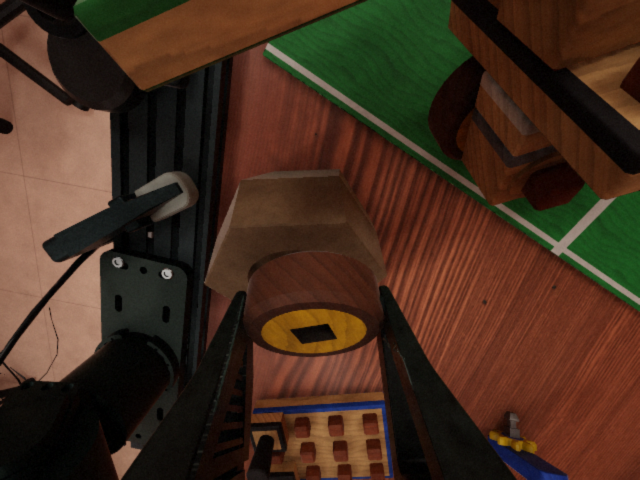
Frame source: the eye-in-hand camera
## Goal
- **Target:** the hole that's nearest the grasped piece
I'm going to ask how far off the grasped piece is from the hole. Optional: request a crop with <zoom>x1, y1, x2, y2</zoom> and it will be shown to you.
<zoom>130, 20, 510, 400</zoom>
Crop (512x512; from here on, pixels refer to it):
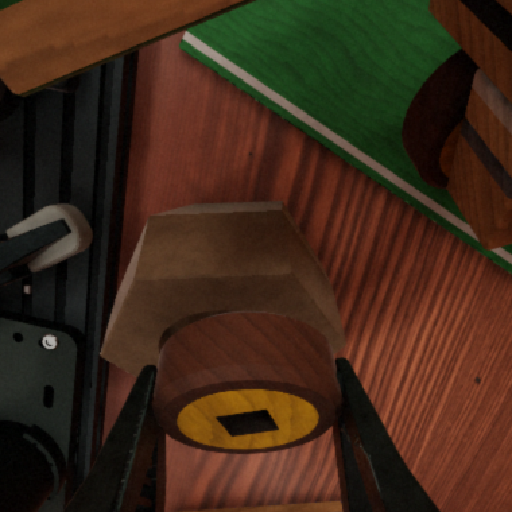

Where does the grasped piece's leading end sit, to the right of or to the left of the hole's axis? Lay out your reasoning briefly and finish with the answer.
Leading end at (246, 359), hole at (223, 351)
Gap along the axis ≈ 24.4 mm
Pushed straight in, it lands at (244, 299)
Its miss has a component of 21.2 px to the right
Scale that way ≈ 2.64 px/mm
Offset = 21.2 / 2.64 = 8.0 mm
So: Right

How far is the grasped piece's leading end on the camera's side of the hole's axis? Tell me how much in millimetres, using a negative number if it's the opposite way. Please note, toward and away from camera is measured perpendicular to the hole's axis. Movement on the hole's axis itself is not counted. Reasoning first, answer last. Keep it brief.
Leading end at (246, 359), hole at (223, 351)
Gap along the axis ≈ 24.4 mm
Pushed straight in, it lands at (244, 299)
Its miss has a component of 51.2 px nearer to the camera
Scale that way ≈ 1.6 px/mm
Offset = 51.2 / 1.6 = 32.0 mm
So: 32.0

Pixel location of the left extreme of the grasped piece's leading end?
(164, 359)

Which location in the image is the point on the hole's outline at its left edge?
(158, 352)

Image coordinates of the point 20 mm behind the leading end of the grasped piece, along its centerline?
(248, 422)

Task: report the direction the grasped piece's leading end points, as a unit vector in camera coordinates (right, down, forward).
[-0.03, -0.75, 0.66]

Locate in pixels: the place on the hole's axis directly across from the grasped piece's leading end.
(223, 407)

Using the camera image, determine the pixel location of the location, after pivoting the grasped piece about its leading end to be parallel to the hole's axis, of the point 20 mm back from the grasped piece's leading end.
(249, 422)
